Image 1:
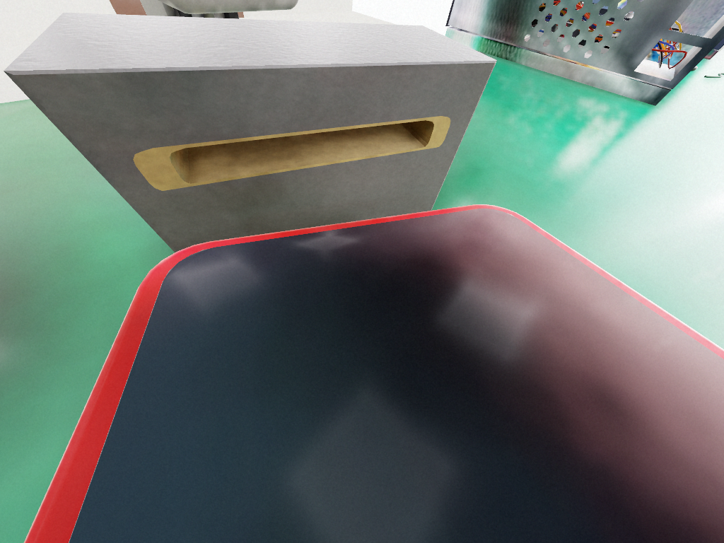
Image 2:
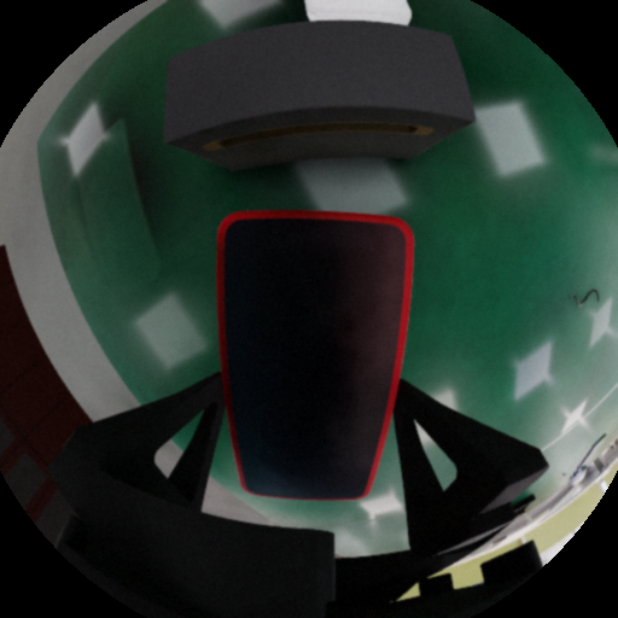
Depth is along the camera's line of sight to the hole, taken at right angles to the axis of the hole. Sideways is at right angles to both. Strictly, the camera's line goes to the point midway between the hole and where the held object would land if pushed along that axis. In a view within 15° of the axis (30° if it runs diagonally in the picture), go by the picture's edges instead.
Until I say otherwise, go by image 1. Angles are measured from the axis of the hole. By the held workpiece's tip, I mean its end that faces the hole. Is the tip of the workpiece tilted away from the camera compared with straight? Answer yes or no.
yes
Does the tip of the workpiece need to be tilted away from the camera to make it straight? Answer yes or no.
no
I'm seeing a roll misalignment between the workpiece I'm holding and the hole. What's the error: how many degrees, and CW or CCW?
2° CW
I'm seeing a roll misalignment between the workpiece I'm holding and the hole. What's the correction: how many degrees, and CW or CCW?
2° CCW
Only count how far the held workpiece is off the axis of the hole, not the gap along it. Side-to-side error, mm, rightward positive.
-4 mm
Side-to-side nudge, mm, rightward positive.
4 mm
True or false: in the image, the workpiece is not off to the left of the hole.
False
